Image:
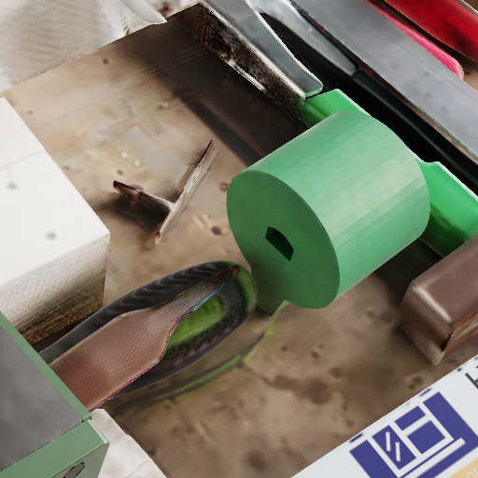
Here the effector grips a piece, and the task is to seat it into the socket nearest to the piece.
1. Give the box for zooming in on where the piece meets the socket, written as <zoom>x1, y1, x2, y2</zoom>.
<zoom>170, 190, 320, 340</zoom>
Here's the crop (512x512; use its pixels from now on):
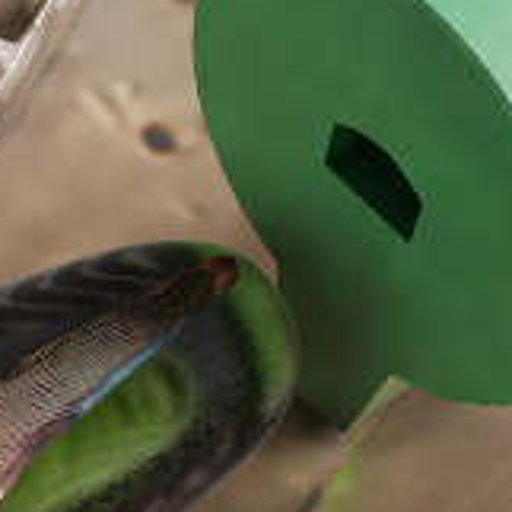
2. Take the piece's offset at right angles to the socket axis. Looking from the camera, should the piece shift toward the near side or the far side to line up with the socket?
Near side
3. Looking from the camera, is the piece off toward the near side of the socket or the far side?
Far side
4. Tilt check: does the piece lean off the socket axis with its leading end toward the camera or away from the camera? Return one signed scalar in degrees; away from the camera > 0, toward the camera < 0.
-2
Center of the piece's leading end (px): (232, 264)
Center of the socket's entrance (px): (374, 176)
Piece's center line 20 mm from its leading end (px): (92, 360)
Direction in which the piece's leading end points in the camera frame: [0.74, -0.49, 0.46]
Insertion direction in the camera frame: [0.72, -0.49, 0.49]
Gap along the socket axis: 18.3 mm
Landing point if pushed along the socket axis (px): (351, 181)
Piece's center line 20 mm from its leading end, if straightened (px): (95, 359)
